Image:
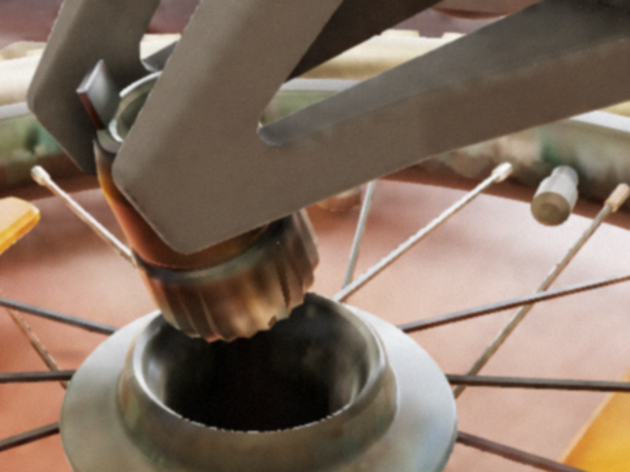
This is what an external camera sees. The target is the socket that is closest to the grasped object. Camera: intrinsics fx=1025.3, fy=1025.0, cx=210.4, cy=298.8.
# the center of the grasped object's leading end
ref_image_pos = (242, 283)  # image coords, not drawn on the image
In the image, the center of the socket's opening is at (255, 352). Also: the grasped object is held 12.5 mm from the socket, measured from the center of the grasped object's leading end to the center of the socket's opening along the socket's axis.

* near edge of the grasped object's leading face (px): (248, 343)
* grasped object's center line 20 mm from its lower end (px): (191, 177)
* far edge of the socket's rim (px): (253, 288)
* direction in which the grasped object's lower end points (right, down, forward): [0.34, 0.65, 0.68]
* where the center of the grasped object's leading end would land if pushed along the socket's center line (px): (243, 355)
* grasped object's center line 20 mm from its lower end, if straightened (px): (238, 151)
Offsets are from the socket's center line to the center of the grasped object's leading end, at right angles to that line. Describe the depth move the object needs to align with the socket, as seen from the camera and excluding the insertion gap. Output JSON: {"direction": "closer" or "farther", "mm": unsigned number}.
{"direction": "farther", "mm": 0.8}
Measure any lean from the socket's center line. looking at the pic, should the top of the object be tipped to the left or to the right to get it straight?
right
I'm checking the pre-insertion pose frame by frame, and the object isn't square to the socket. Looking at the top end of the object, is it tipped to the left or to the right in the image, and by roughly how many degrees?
To the left, about 18°
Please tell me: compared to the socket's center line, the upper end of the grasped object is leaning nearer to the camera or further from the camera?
nearer
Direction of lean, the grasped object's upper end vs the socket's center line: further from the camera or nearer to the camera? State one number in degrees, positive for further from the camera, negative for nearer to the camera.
-13
